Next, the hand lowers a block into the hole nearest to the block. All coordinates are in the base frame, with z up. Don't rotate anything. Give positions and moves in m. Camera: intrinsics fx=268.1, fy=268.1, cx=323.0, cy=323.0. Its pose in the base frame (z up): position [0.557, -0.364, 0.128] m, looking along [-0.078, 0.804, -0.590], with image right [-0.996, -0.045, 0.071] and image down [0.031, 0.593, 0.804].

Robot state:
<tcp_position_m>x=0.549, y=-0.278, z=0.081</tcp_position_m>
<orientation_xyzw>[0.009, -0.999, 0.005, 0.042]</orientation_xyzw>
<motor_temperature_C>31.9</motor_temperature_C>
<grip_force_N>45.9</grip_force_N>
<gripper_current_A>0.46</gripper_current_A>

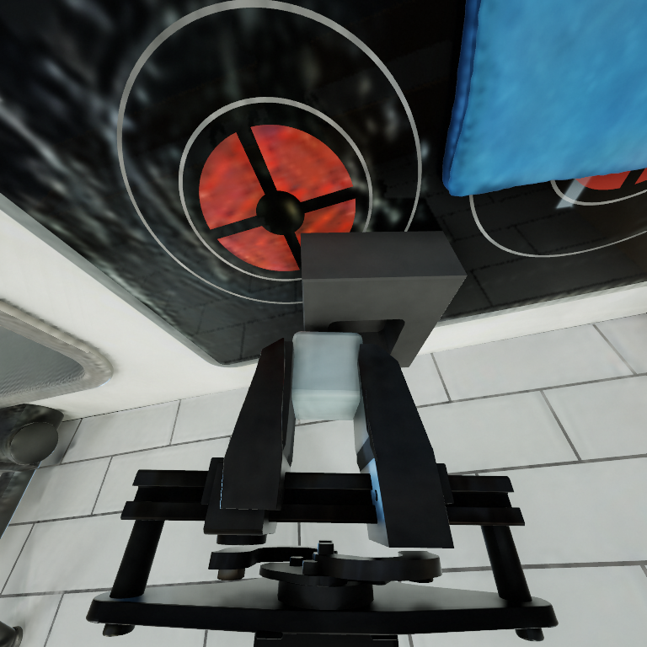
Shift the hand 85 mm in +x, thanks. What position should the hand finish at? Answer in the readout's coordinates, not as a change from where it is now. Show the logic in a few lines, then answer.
Now at x=0.549, y=-0.278, z=0.081
Move by x=0.085, y=0.000, z=0.000
x: 0.549 + 0.085 = 0.634
y: -0.278 + 0.000 = -0.278
z: 0.081 + 0.000 = 0.081
Answer: x=0.634, y=-0.278, z=0.081
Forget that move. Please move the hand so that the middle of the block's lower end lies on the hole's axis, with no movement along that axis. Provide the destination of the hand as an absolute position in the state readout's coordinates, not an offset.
x=0.533, y=-0.273, z=0.081
